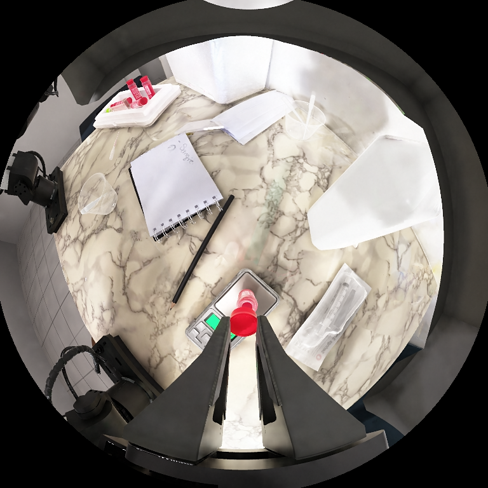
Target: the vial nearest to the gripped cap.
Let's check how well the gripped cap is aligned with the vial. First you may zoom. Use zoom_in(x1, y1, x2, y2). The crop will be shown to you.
zoom_in(200, 260, 300, 360)
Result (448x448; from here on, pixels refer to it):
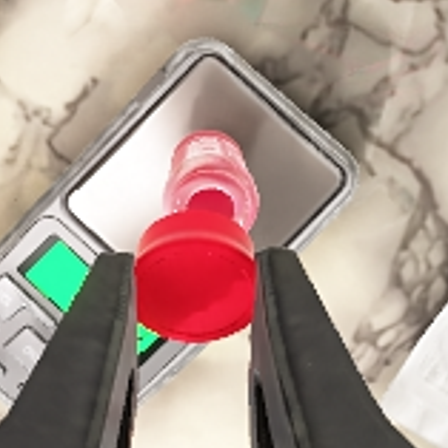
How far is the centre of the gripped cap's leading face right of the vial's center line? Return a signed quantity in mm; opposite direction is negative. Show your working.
Leading end at (195, 254), vial at (211, 213)
Gap along the axis ≈ 35.4 mm
Pushed straight on, it lands at (196, 205)
Its miss has a component of 15.0 px left
Scale that way ≈ 5.5 px/mm
Offset = 15.0 / 5.5 = 2.7 mm
Final answer: -2.7
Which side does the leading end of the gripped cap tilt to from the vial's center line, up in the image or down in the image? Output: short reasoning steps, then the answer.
Leading end at (195, 254)
10 mm back along its center line: (195, 301)
If it were straight, that would be at (194, 275)
The difference has a component of 28.3 px down in the image
At about 7.27 px/mm, that's 28.3 / 7.27 = 3.9 mm
Its tail end leans asin(3.9 / 10) = 23° that way, so its leading end points up in the image
Final answer: Up
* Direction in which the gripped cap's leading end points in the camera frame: [0.00, -0.24, 0.97]
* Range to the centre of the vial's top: 14.4 cm
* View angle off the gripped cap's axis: 38 degrees
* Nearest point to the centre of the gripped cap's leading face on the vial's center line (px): (215, 265)
